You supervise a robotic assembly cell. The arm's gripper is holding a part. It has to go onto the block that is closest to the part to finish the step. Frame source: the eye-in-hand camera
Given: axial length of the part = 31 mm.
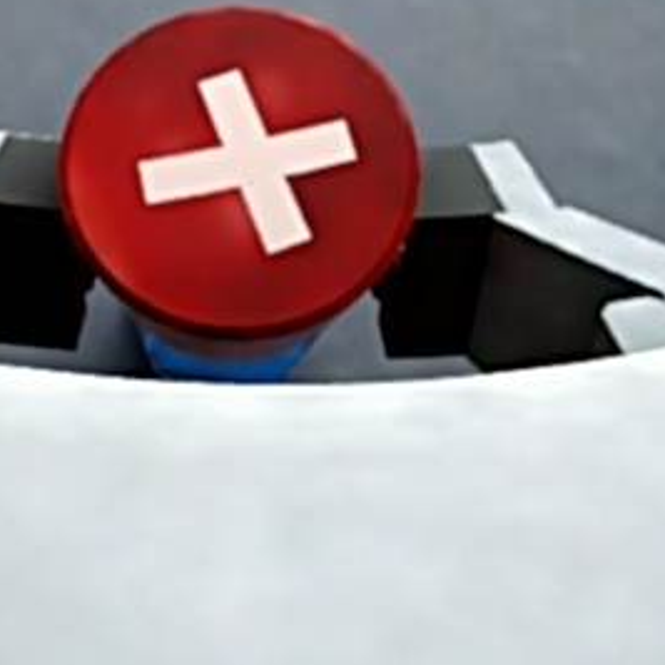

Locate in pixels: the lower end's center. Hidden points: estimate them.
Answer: (234, 235)

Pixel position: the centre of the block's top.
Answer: (233, 289)

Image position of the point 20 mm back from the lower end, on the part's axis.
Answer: (237, 192)

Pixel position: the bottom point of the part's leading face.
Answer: (235, 363)

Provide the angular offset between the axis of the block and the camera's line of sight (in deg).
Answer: 9

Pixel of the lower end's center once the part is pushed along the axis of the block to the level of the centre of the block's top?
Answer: (217, 272)

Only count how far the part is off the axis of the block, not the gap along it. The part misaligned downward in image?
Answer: No

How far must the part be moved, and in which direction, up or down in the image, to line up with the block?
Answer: 3 mm down

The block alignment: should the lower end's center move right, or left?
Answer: Right

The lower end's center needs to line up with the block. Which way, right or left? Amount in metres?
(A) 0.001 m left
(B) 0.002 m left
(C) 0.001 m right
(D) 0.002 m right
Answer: D

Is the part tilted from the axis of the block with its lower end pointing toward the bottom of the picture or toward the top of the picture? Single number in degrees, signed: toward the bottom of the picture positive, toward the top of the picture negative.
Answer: 1

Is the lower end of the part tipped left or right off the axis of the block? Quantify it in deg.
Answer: 4° right

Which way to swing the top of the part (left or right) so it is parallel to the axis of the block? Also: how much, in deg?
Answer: 4° right

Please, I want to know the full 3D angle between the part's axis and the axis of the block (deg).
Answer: 4
